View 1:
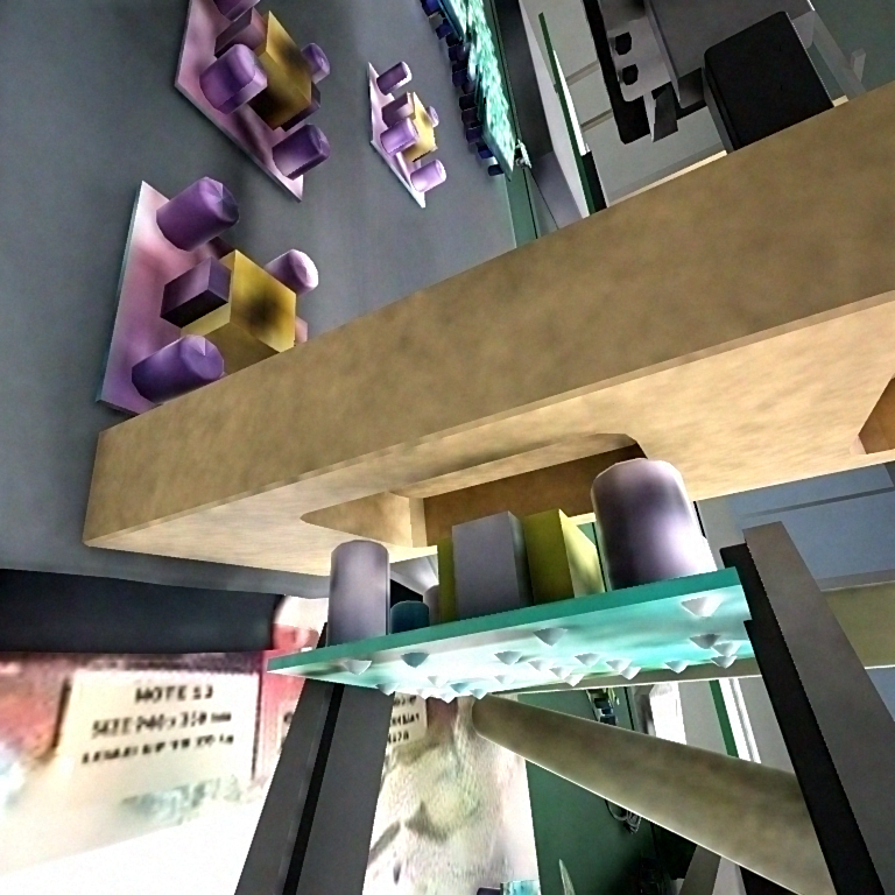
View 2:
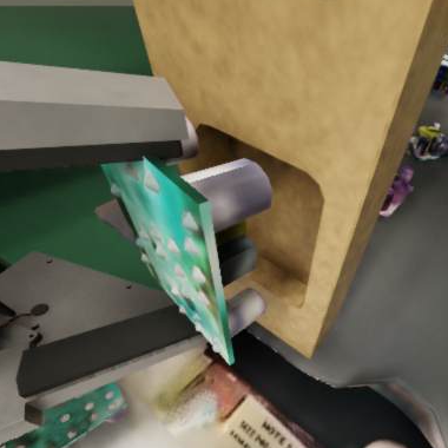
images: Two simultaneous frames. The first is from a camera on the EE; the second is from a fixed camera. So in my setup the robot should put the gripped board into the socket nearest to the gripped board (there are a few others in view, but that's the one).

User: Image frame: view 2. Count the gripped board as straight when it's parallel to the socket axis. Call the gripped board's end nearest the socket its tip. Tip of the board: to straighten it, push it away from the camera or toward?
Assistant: Away
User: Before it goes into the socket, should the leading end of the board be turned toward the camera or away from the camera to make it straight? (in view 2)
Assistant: away
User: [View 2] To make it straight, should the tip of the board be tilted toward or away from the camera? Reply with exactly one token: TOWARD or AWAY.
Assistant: AWAY
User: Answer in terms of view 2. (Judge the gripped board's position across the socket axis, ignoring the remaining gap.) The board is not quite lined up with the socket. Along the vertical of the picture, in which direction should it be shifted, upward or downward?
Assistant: Downward
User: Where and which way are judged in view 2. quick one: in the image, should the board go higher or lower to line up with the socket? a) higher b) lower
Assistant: b
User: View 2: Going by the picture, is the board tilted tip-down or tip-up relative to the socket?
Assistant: tip-down
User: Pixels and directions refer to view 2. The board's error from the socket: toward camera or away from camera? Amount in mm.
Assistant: Toward camera, 2 mm.
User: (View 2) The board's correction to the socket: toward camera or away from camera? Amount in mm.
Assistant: Away from camera, 2 mm.
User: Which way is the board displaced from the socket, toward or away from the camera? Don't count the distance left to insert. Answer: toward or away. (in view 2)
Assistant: toward
